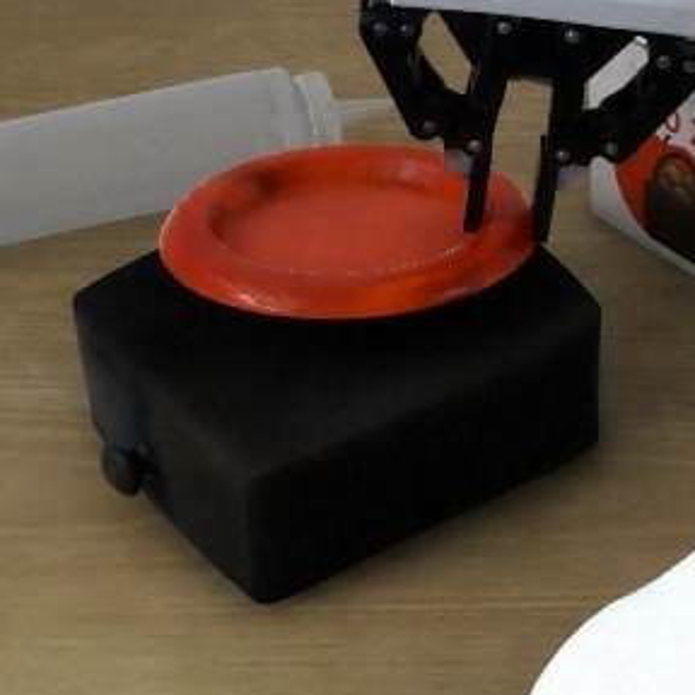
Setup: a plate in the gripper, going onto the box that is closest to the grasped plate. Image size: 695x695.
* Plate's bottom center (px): (349, 237)
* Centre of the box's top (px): (337, 301)
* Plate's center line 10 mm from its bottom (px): (348, 214)
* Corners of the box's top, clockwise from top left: (57, 289), (421, 134), (621, 314), (244, 485)
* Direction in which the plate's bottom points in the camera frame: [0.04, 0.88, 0.46]
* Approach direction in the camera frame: [0.04, 0.76, 0.65]
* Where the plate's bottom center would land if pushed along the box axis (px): (351, 272)
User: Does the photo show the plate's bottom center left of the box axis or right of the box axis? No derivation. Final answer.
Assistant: Right
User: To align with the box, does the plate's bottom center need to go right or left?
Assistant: Left
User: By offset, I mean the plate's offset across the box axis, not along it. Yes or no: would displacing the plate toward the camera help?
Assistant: Yes
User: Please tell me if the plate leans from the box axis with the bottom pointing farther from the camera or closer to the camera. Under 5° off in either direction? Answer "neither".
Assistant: Closer
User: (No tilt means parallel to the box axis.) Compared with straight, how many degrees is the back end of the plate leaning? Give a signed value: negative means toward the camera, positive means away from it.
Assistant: +13°
